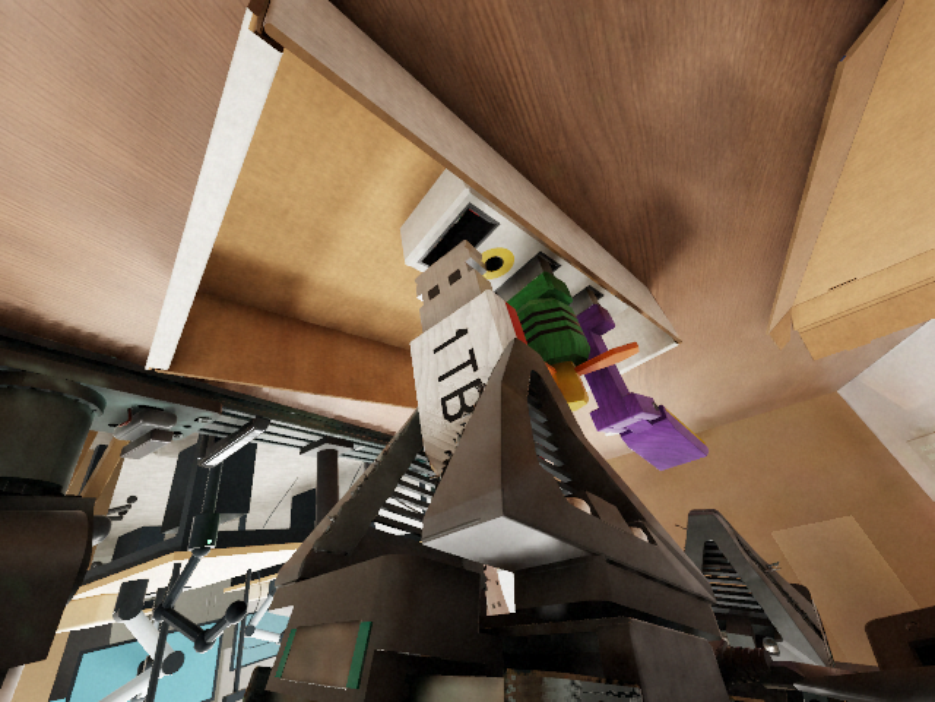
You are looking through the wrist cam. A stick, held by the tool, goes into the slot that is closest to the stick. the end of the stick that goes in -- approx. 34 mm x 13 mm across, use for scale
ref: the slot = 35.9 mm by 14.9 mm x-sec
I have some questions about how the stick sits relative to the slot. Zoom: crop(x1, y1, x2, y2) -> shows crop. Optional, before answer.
crop(320, 160, 640, 480)
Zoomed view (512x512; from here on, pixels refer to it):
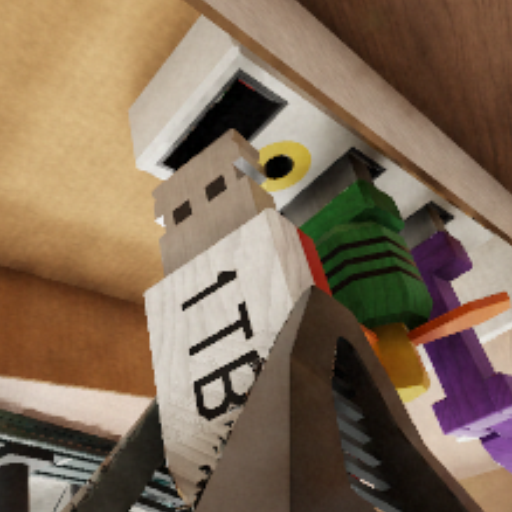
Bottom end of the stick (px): (202, 168)
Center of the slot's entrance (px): (220, 134)
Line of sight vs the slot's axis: 42°
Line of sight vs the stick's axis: 44°
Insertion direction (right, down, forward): [-0.20, -0.83, 0.52]
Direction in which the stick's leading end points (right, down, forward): [-0.19, -0.83, 0.52]
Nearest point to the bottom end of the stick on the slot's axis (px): (227, 161)
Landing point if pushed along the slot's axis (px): (196, 141)
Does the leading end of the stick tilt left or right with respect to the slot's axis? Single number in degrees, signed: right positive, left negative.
0
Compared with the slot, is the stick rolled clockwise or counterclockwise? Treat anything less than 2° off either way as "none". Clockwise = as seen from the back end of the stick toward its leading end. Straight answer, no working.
Clockwise
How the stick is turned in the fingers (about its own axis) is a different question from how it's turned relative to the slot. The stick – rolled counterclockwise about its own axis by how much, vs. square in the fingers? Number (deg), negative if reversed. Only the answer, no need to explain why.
-10
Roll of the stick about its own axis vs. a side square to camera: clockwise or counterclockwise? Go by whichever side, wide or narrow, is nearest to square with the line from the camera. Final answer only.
Counterclockwise
